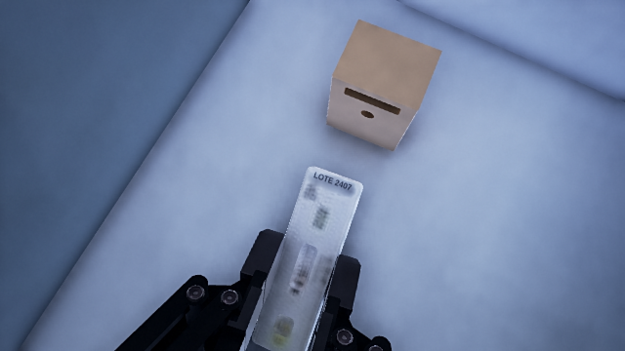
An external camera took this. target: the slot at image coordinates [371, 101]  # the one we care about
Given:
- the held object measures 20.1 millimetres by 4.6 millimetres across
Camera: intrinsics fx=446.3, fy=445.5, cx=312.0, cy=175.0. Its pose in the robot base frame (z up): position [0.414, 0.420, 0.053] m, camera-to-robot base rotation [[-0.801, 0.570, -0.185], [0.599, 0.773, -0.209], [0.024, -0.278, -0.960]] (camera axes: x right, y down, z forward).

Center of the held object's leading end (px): (336, 174)
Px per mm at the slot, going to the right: 2.9
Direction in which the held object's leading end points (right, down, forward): [0.31, -0.94, -0.11]
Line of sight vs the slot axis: 63.0°
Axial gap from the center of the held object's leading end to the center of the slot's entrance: 28.1 mm
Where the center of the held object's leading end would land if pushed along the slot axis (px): (366, 105)
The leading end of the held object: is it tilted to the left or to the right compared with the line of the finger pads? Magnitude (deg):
0.9° right
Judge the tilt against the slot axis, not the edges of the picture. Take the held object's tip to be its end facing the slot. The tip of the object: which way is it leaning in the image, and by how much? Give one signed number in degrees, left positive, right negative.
4.8°
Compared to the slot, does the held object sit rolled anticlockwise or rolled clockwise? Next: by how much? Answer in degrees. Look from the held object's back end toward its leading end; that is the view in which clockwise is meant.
10.0° anticlockwise
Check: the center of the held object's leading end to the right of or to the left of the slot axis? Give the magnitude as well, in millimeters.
1.2 mm left
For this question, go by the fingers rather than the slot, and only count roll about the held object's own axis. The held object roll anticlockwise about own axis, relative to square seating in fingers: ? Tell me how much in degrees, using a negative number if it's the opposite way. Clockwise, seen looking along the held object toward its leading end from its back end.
+11.5
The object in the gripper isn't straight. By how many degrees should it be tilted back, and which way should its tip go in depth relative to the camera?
22.1°, tip away from the camera
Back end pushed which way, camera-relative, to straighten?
Toward the camera.
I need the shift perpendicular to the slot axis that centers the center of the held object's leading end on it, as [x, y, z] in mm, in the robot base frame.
[-0.7, 1.2, 5.0]
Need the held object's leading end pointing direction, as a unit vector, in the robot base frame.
[-0.77, -0.52, 0.38]
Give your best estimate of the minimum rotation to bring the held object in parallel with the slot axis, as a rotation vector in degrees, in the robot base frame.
[11, -19, -4]
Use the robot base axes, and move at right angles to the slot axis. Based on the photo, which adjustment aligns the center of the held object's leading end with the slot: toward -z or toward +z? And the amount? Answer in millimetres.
5.0 mm +z
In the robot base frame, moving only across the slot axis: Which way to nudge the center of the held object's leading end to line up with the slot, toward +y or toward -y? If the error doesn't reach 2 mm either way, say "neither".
neither
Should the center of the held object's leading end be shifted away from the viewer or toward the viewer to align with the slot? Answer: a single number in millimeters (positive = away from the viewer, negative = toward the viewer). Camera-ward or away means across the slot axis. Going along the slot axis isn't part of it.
-5.1
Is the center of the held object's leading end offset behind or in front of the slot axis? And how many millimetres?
5.1 mm behind
